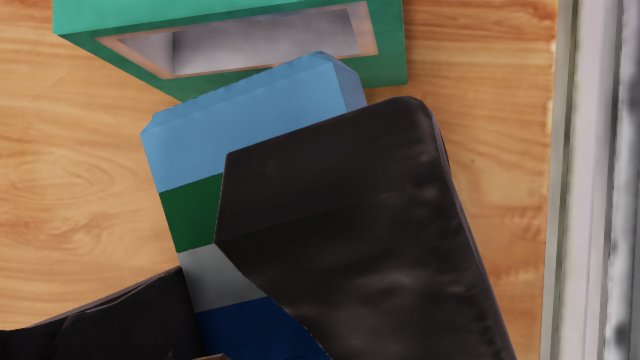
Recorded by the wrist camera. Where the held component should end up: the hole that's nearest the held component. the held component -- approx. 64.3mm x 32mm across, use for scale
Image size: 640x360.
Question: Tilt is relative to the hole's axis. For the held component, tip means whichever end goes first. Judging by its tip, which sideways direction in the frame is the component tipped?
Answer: Left
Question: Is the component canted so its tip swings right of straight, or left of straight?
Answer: Left
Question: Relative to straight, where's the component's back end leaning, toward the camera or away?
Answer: It's leaning away from the camera.
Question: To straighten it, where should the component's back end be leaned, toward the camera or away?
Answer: It should be leaned toward the camera.
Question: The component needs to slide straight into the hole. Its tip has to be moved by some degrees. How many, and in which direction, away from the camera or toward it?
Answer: 4.7 degrees, away from the camera.
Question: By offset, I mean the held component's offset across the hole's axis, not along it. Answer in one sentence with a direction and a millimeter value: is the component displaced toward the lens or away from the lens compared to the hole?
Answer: It is displaced 4 mm away from the lens.
